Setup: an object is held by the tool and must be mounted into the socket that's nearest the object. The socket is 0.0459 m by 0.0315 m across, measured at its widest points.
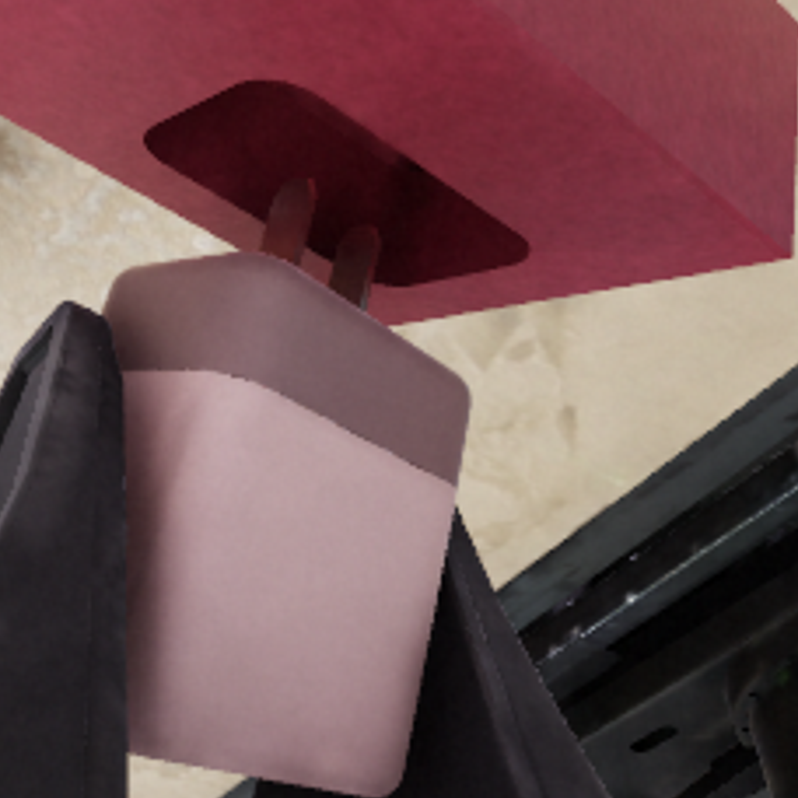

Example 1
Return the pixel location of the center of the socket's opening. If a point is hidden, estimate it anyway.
[337, 198]
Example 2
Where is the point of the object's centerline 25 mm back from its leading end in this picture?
[284, 397]
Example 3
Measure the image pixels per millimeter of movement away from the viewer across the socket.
3.6
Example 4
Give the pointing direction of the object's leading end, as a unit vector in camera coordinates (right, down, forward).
[0.22, -0.87, 0.44]
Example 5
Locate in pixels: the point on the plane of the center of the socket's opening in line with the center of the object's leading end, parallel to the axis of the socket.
[334, 197]
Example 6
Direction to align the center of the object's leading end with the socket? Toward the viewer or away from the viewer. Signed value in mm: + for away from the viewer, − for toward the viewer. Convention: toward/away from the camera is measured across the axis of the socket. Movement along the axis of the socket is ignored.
+0.2
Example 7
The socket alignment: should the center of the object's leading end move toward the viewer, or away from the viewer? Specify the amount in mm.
0.2 mm away
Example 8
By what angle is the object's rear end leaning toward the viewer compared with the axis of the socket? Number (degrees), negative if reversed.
-1
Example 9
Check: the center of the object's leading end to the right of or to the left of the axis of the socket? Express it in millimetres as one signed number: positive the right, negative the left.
-0.4
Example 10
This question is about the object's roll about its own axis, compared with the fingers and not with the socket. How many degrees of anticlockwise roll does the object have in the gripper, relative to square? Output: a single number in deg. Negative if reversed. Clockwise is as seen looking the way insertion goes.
-10
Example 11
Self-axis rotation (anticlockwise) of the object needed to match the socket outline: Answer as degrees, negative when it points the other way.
+9
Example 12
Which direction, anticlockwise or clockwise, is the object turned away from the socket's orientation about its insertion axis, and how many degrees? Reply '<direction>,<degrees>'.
clockwise,9
